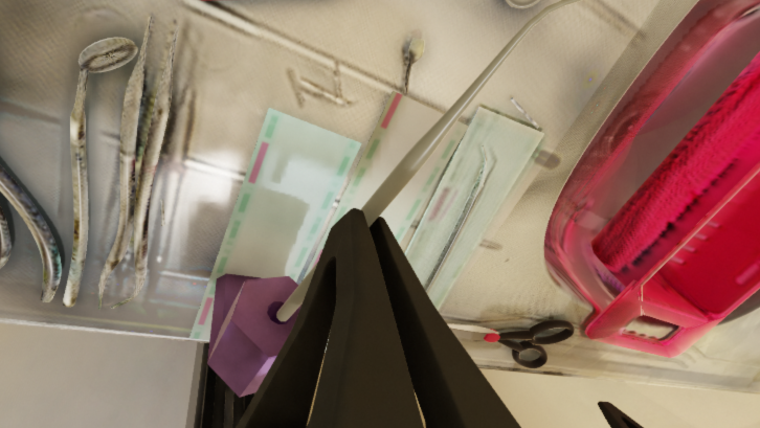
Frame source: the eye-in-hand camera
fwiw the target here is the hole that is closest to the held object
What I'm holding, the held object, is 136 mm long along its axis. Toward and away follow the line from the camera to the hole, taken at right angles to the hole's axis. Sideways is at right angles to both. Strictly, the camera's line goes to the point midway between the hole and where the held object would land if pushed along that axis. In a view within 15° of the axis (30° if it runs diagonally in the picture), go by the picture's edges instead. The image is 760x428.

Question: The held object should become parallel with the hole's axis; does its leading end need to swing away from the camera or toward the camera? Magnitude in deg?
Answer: Toward, 1 degree

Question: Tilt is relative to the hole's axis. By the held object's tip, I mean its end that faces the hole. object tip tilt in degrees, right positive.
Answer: -3

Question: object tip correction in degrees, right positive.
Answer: 3

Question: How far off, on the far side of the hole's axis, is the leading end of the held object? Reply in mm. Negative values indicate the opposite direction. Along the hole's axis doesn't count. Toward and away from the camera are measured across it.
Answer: -4.4

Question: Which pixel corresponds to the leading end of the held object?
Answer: (282, 316)

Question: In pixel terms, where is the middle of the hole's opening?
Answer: (279, 312)

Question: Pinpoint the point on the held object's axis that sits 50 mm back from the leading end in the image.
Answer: (341, 246)

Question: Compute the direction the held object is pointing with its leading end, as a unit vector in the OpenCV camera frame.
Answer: [-0.51, 0.61, 0.61]

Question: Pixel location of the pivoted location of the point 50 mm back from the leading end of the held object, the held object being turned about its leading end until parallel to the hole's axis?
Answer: (335, 239)

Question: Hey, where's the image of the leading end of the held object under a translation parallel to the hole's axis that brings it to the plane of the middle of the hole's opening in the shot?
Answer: (277, 322)
